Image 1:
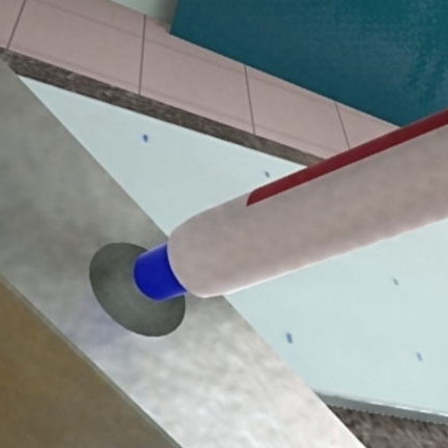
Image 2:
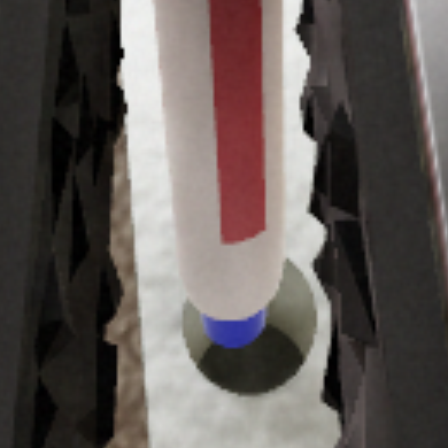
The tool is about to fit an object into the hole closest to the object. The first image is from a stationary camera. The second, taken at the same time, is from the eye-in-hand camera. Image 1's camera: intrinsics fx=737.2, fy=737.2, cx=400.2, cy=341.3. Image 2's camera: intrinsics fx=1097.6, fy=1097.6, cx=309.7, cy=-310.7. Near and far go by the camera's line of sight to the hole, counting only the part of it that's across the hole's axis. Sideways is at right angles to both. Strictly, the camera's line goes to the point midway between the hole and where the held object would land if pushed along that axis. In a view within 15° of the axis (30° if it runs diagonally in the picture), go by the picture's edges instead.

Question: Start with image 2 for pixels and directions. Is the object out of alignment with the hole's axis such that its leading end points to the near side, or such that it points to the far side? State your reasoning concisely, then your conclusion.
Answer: Leading end at (234, 319)
30 mm back along its center line: (225, 130)
If it were straight, that would be at (227, 209)
The difference has a component of 82.4 px to the far side
At about 11.63 px/mm, that's 82.4 / 11.63 = 7.1 mm
Its tail end leans asin(7.1 / 30) = 14° that way, so its leading end points to the near side
=> near side
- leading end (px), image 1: (150, 278)
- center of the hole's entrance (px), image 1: (139, 288)
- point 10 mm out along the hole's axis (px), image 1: (184, 251)
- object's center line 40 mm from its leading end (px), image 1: (409, 179)
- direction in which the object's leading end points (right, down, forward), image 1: [-0.86, 0.23, 0.46]
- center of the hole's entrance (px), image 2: (249, 317)
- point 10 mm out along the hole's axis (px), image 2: (248, 286)
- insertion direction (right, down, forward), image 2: [-0.03, 0.71, 0.70]
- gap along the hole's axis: 1.1 mm
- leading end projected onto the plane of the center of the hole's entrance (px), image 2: (234, 322)
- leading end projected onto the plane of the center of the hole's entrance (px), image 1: (145, 281)

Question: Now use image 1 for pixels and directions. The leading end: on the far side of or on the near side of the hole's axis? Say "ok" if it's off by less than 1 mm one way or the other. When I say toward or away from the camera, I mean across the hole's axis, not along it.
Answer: far side
